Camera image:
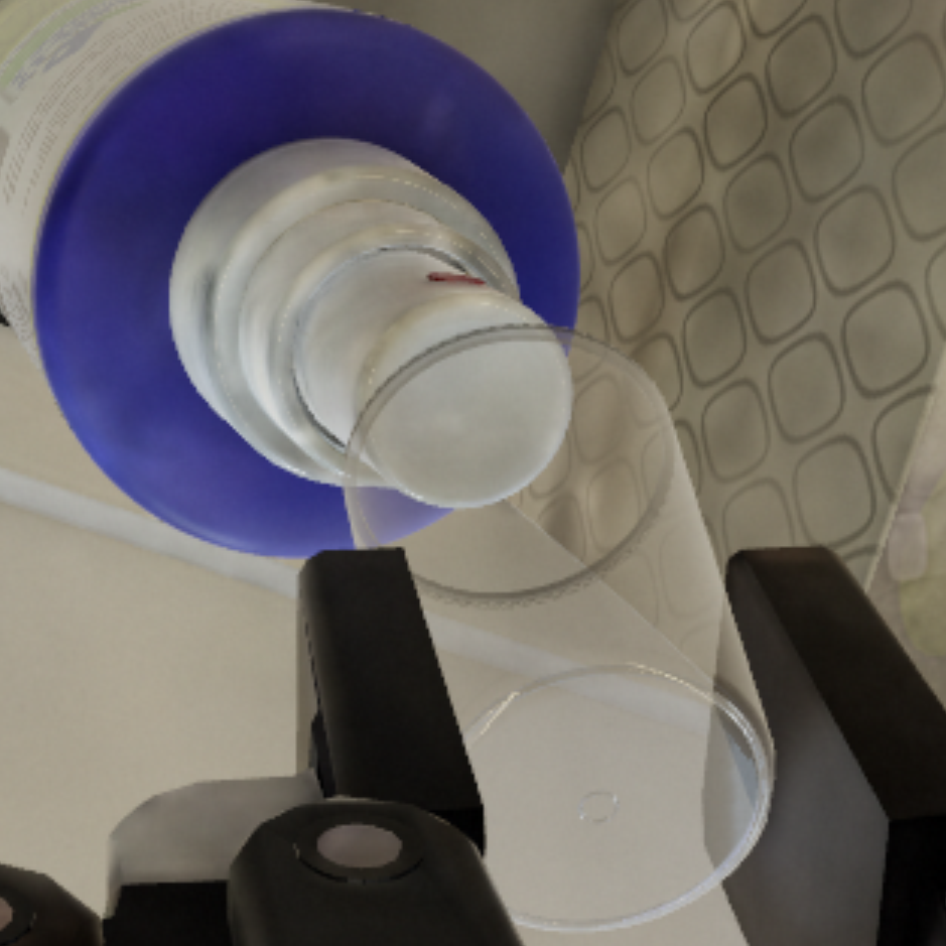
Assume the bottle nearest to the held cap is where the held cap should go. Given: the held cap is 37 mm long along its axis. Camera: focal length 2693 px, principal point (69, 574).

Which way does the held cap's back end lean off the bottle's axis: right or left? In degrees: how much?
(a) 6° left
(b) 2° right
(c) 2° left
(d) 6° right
a

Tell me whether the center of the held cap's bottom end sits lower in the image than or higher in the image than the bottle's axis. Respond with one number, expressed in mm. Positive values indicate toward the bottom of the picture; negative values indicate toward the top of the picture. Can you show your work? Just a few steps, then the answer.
Leading end at (508, 467), bottle at (468, 403)
Gap along the axis ≈ 8.2 mm
Pushed straight on, it lands at (477, 443)
Its miss has a component of 40.7 px toward the bottom of the picture
Scale that way ≈ 13.58 px/mm
Offset = 40.7 / 13.58 = 3.0 mm
=> 3.0

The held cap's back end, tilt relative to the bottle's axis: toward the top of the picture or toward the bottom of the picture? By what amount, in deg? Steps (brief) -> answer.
Leading end at (508, 467)
30 mm back along its center line: (579, 734)
If it were straight, that would be at (649, 575)
The difference has a component of 166.6 px toward the bottom of the picture
At about 16.12 px/mm, that's 166.6 / 16.12 = 10.3 mm
Its back end leans asin(10.3 / 30) = 20° that way, so its leading end points toward the top of the picture
=> Down, 20°

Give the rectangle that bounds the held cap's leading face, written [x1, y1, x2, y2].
[343, 322, 674, 602]

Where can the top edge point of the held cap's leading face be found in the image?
(524, 322)

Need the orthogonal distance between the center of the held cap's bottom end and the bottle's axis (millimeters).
3.1 mm

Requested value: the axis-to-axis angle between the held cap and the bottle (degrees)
21°
